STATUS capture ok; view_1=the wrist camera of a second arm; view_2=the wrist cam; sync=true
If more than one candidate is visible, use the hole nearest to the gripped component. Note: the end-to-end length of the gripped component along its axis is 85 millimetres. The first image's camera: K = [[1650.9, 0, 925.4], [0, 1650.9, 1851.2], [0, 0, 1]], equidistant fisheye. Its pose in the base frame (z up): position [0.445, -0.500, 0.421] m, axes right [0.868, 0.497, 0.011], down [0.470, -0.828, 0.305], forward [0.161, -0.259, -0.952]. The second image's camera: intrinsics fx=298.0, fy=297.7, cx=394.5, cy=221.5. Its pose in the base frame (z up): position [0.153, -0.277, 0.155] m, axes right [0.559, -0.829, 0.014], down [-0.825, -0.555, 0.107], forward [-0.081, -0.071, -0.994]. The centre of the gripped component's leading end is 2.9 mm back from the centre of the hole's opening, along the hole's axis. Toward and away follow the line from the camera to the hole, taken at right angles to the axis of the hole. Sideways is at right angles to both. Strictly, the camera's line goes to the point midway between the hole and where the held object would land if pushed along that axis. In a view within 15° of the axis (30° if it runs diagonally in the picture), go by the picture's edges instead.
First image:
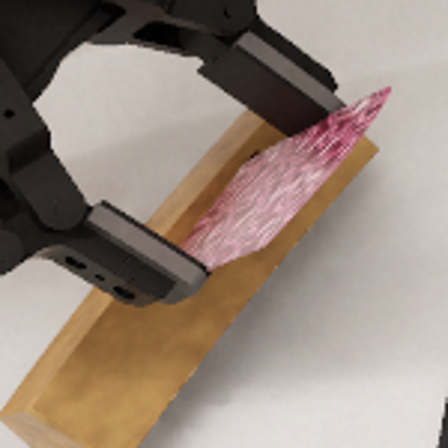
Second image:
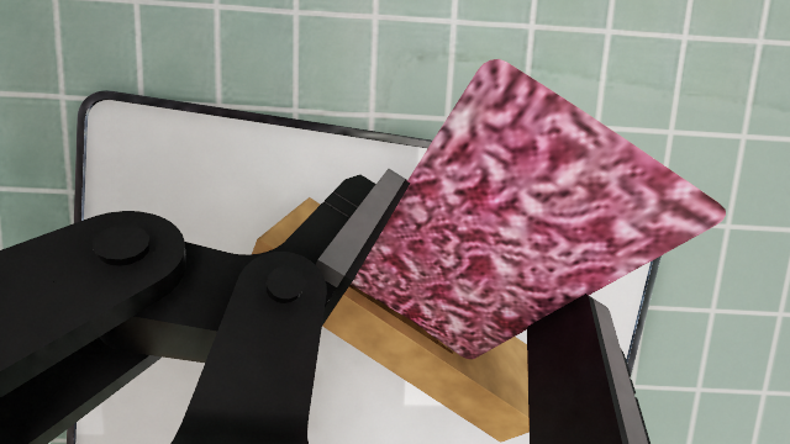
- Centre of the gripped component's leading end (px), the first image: [185, 235]
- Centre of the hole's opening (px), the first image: [200, 225]
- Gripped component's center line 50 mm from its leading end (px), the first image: [267, 195]
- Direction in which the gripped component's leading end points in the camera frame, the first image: [-0.72, -0.53, 0.45]
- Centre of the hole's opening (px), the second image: [391, 309]
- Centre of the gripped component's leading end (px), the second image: [407, 319]
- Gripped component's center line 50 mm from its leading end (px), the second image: [493, 242]
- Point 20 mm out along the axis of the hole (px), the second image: [419, 280]
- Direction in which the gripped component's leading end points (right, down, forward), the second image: [-0.42, 0.62, 0.66]
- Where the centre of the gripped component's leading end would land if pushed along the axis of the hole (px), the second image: [403, 323]
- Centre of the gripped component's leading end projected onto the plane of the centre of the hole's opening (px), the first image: [180, 236]
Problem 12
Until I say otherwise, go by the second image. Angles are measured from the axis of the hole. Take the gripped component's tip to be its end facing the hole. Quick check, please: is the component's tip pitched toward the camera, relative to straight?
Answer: No
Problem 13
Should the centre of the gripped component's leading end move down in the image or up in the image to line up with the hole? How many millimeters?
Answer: Up, 6.8 mm
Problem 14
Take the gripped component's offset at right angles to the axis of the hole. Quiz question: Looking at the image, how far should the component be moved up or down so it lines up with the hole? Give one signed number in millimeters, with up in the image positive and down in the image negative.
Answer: +6.8 mm
